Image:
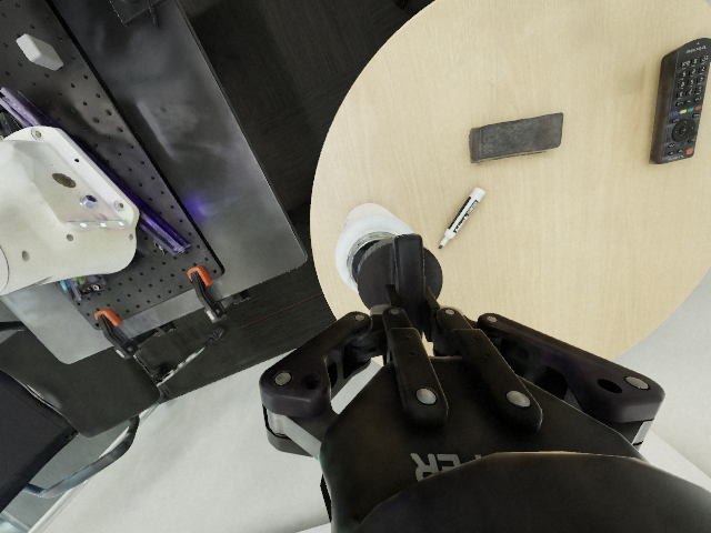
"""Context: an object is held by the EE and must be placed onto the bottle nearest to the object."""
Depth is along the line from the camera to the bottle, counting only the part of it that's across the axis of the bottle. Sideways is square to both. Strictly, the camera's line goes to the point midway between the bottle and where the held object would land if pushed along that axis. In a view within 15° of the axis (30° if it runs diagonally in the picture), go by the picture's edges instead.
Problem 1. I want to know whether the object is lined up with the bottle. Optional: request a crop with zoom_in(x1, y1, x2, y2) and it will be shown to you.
zoom_in(270, 200, 450, 380)
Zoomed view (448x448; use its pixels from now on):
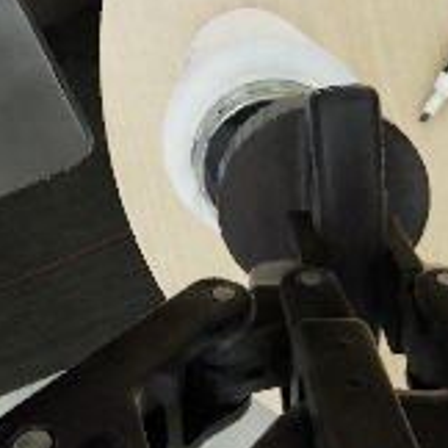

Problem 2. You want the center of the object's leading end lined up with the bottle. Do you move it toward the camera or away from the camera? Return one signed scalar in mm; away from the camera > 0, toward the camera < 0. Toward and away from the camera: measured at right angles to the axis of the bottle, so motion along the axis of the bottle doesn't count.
-5.1

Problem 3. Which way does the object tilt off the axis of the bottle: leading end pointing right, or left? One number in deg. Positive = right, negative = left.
+1
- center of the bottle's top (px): (275, 171)
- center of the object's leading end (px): (313, 184)
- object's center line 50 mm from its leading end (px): (340, 250)
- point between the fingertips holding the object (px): (337, 242)

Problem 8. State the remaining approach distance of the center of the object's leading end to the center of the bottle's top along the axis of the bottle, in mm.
Hard to tell at this size: probably 0 to 22 mm. A closer look would help.
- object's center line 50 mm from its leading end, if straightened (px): (341, 248)
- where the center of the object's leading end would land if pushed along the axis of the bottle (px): (308, 173)
